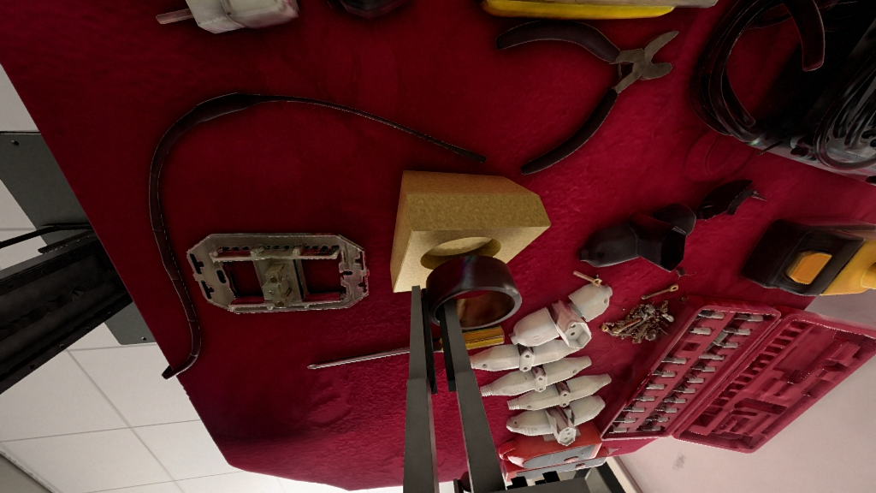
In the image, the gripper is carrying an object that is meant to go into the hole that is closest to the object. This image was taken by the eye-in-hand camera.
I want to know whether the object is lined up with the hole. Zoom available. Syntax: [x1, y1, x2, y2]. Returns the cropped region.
[380, 190, 530, 340]
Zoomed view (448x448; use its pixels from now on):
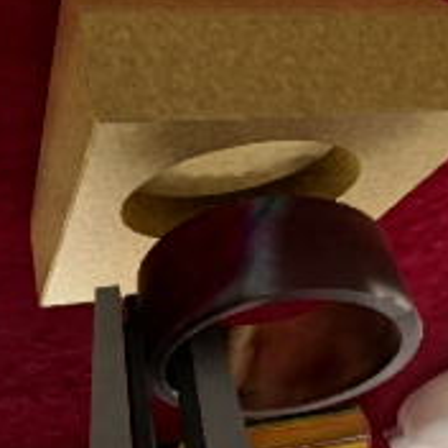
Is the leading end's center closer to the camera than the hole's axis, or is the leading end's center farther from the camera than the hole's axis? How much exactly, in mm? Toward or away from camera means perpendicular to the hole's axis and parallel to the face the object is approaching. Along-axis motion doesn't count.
closer, 4.7 mm
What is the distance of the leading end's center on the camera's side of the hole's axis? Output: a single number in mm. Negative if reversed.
4.7
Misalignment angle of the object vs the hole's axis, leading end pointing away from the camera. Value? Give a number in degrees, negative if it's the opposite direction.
17
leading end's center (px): (263, 272)
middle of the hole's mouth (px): (241, 196)
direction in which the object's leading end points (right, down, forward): [-0.12, -0.74, 0.66]
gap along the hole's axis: 16.7 mm
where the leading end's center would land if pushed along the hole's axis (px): (242, 186)
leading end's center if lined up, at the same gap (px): (261, 280)
